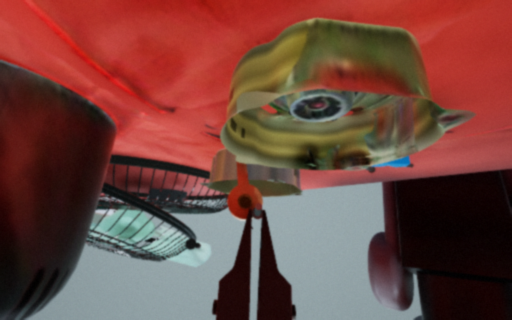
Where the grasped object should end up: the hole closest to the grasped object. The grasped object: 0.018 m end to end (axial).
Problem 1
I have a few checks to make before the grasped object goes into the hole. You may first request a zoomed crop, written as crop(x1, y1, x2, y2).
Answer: crop(210, 160, 310, 260)
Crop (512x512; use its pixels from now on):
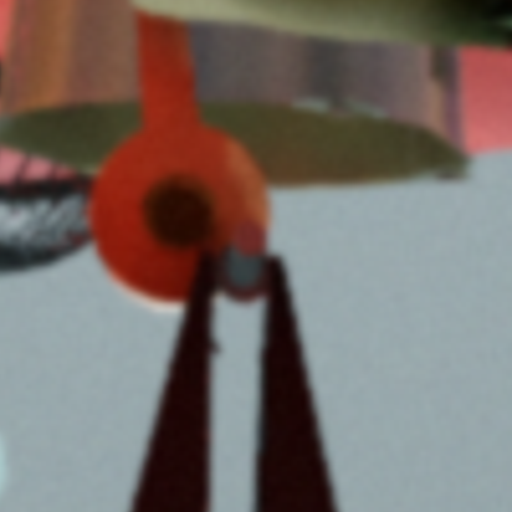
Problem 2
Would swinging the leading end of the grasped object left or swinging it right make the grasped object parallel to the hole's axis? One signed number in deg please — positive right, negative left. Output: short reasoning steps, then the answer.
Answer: Leading end at (242, 276)
10 mm back along its center line: (246, 256)
If it were straight, that would be at (249, 268)
The difference has a component of 3.3 px left
At about 10.26 px/mm, that's 3.3 / 10.26 = 0.3 mm
Its back end leans asin(0.3 / 10) = 2° that way, so its leading end points right
Answer: -2
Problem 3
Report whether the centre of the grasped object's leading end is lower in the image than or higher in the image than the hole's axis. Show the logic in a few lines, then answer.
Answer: Leading end at (242, 276), hole at (180, 210)
Gap along the axis ≈ 0.7 mm
Pushed straight in, it lands at (242, 276)
Its miss has a component of 65.4 px down in the image
Scale that way ≈ 9.57 px/mm
Offset = 65.4 / 9.57 = 6.8 mm
Answer: Lower
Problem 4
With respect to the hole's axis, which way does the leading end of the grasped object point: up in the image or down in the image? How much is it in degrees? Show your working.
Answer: Leading end at (242, 276)
10 mm back along its center line: (246, 256)
If it were straight, that would be at (249, 268)
The difference has a component of 12.7 px up in the image
At about 10.49 px/mm, that's 12.7 / 10.49 = 1.2 mm
Its back end leans asin(1.2 / 10) = 7° that way, so its leading end points down in the image
Answer: Down, 7 degrees
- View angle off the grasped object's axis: 11 degrees
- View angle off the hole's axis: 7 degrees
